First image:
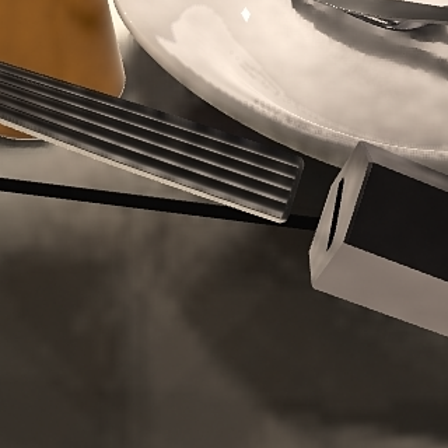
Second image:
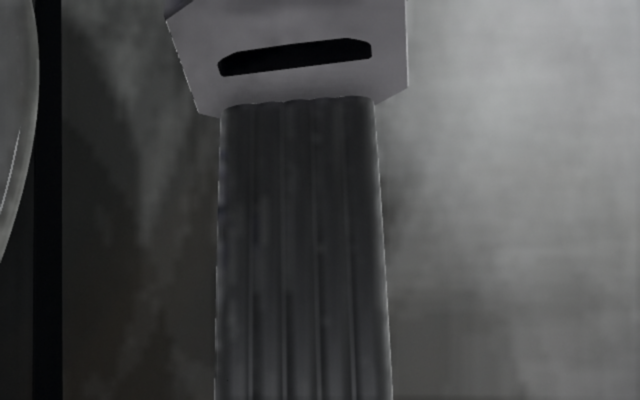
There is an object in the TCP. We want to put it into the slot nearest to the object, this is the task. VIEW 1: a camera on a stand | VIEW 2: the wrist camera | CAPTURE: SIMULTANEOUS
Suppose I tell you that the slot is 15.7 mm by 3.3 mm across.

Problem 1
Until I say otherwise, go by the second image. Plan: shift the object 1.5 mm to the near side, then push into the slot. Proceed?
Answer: Not yet. That move goes the wrong way. Tilt the object's rear end 6° to the near side, pivoting on its leading end. Move the object 1.5 mm to the far side. Then guide it straight in.
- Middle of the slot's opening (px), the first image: [336, 210]
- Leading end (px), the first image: [296, 189]
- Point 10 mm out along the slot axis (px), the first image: [281, 189]
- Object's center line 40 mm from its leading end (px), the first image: [59, 111]
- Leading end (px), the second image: [297, 100]
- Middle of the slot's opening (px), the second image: [293, 56]
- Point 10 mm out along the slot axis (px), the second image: [297, 130]
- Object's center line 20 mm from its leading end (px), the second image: [301, 300]
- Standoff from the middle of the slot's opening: 7.7 mm
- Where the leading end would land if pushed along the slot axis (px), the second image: [294, 44]
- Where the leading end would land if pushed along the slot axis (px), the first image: [339, 206]
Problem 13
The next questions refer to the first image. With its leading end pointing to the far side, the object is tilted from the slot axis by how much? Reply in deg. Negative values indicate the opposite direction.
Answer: -6
